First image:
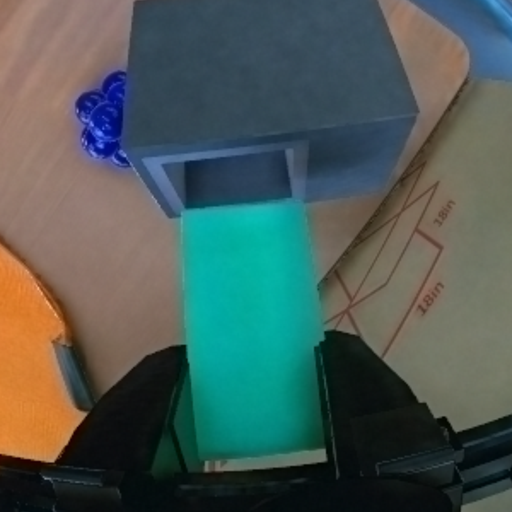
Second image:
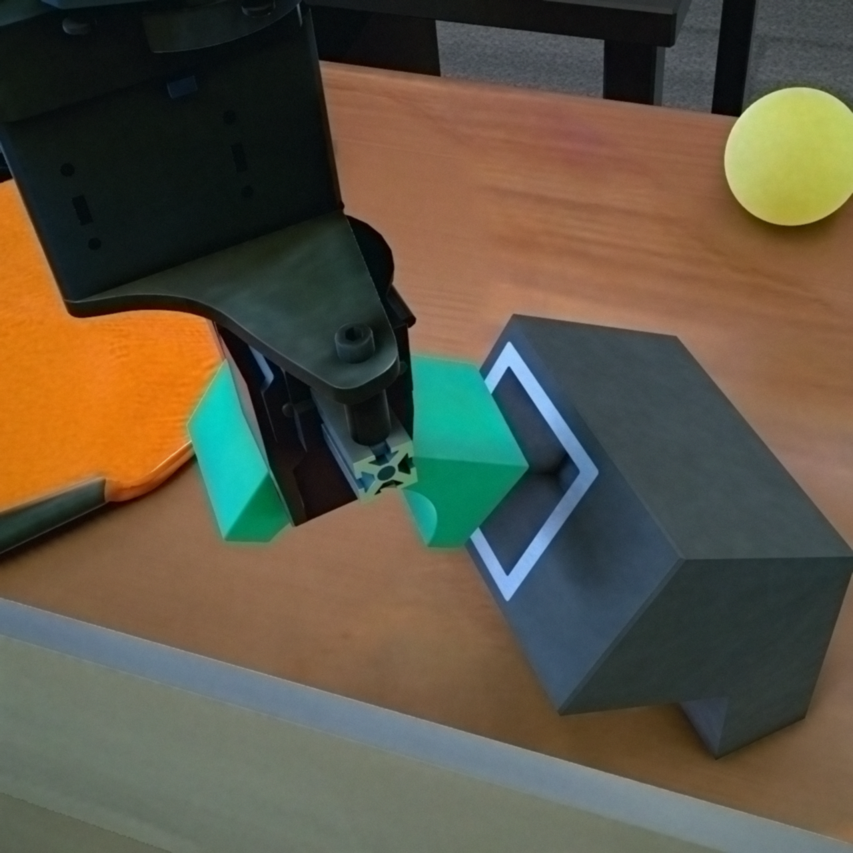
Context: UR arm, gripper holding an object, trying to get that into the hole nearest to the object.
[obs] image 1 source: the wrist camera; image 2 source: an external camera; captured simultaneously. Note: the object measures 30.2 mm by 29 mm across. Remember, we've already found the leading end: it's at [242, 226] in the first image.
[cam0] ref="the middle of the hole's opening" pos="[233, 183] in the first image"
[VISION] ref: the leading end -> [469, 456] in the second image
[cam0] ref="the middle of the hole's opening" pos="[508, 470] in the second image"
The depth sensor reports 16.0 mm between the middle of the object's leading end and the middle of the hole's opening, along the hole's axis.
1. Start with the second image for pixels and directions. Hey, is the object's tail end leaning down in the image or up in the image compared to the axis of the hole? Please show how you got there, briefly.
Leading end at [469, 456]
50 mm back along its center line: [276, 438]
If it were straight, that would be at [271, 447]
The difference has a component of 8.2 px up in the image
At about 5.0 px/mm, that's 8.2 / 5.0 = 1.6 mm
Its tail end leans asin(1.6 / 50) = 2° that way, so its leading end points down in the image
Final answer: up

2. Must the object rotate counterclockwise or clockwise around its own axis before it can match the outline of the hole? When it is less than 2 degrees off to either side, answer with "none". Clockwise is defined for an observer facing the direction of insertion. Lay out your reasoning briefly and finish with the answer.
Across its leading end, its midline runs from [444, 406] to [495, 508]
Matched to the hole, that would run from [441, 410] to [498, 504]
So it's rolled about 5° clockwise
Final answer: counterclockwise

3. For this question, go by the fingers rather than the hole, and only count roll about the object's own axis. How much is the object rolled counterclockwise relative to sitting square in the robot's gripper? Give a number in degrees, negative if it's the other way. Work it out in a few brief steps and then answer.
Across its leading end, its midline runs from [444, 406] to [495, 508]
Square in the fingers, that would run from [440, 413] to [499, 502]
So it's rolled about 8° clockwise
Final answer: -8

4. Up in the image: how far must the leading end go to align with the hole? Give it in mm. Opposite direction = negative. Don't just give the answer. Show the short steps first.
Leading end at [469, 456], hole at [508, 470]
Gap along the axis ≈ 16.0 mm
Pushed straight in, it lands at [523, 458]
Its miss has a component of 12.2 px up in the image
Scale that way ≈ 4.27 px/mm
Offset = 12.2 / 4.27 = 2.9 mm
Final answer: -2.9

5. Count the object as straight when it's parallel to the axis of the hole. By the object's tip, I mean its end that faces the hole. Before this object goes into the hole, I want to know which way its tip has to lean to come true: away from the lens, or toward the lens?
Toward the lens

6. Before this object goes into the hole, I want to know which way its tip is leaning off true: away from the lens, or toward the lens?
Away from the lens

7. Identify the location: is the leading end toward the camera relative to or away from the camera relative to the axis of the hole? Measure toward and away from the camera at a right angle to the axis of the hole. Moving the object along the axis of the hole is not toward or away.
toward

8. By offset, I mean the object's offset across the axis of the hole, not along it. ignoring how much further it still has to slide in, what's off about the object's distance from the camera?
it's too close

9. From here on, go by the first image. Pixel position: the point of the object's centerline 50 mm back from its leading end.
[261, 411]

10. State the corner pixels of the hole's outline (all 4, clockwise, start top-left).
[160, 163], [293, 148], [292, 197], [185, 209]

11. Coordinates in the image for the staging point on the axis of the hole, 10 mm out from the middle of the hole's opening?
[235, 214]

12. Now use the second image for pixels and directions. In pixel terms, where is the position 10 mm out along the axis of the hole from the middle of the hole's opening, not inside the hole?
[474, 469]

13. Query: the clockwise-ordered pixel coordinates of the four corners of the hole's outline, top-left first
[508, 365], [580, 471], [507, 577], [445, 469]

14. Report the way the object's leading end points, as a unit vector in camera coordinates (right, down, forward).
[0.79, 0.08, 0.61]

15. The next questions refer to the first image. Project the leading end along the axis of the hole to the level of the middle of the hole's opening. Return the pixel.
[237, 174]

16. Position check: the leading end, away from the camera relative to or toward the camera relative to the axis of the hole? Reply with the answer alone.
toward

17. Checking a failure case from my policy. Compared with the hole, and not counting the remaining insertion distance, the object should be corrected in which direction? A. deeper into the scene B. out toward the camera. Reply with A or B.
A
